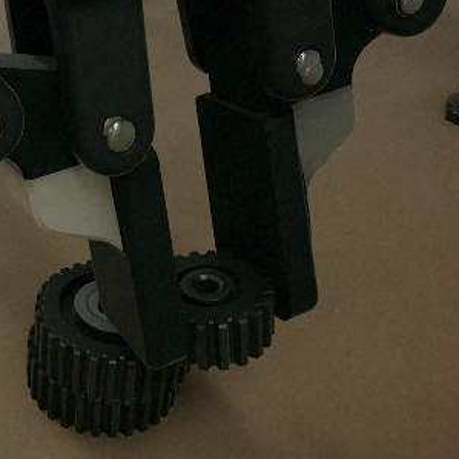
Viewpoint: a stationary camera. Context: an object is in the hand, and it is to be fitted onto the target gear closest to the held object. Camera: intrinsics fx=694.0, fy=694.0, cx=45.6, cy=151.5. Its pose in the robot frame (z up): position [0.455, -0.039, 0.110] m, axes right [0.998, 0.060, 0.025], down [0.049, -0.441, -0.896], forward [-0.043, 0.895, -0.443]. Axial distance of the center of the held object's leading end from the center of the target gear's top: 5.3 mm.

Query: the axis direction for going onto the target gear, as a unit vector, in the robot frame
[0.00, 0.00, -1.00]
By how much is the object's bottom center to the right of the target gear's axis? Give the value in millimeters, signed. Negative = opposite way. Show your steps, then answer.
Bottom at (209, 328), target gear at (116, 303)
Gap along the axis ≈ 5.3 mm
Pushed straight on, it lands at (205, 350)
Its miss has a component of 94.3 px right
Scale that way ≈ 5.32 px/mm
Offset = 94.3 / 5.32 = 17.7 mm
Answer: 17.7
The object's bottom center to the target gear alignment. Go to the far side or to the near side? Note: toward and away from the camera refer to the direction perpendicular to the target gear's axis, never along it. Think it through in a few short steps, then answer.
Bottom at (209, 328), target gear at (116, 303)
Gap along the axis ≈ 5.3 mm
Pushed straight on, it lands at (205, 350)
Its miss has a component of 31.8 px to the near side
Scale that way ≈ 3.4 px/mm
Offset = 31.8 / 3.4 = 9.4 mm
Answer: far side
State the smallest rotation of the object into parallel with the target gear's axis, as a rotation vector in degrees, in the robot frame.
[1, 10, 0]
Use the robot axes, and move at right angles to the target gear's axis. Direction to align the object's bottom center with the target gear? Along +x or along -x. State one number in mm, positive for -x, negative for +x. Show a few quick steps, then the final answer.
Move right ≈ -17.7 mm, along [0.99, -0.16, 0.00]
Move to the far side ≈ 9.3 mm, along [0.16, 0.99, 0.00]
x: -17.7 × 0.99 + 9.3 × 0.16 = -16.0 mm
Answer: 16.0
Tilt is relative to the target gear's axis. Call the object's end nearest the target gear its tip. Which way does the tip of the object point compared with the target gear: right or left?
Right
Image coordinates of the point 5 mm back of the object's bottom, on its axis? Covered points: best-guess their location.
(207, 305)
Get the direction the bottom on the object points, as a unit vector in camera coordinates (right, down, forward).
[0.15, 0.90, 0.41]
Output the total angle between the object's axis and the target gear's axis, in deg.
10°
